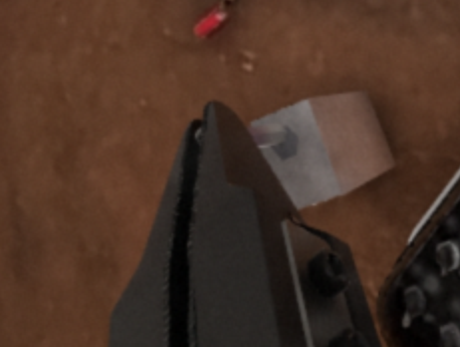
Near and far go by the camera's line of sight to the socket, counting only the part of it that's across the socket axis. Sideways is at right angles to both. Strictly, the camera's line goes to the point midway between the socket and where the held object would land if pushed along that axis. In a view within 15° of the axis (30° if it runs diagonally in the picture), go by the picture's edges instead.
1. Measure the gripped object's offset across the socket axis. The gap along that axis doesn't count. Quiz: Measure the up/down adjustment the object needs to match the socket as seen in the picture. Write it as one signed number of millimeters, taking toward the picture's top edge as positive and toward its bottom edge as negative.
-2.0 mm

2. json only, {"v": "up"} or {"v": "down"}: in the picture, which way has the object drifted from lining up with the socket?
{"v": "up"}
